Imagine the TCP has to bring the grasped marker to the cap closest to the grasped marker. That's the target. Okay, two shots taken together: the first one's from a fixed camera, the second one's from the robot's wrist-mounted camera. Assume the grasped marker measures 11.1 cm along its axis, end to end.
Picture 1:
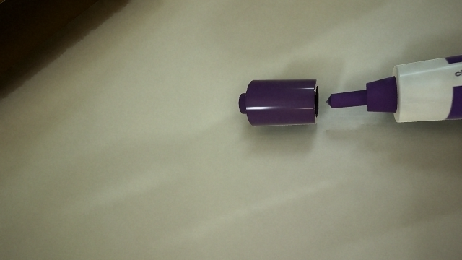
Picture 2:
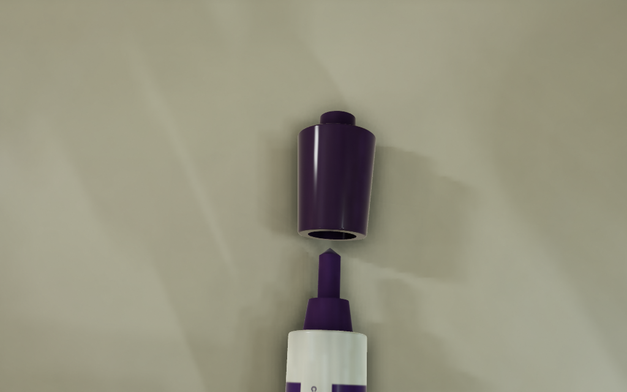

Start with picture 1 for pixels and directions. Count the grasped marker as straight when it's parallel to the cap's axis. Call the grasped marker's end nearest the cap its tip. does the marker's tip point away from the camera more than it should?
yes

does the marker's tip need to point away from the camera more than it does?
no

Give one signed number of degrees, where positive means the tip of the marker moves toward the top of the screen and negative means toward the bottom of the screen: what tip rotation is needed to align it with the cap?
5

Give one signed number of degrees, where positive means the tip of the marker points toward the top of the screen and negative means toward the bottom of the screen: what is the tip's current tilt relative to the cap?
-5

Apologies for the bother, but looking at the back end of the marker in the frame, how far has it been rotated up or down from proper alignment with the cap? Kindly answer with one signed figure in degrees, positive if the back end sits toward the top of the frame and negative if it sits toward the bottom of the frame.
+5°
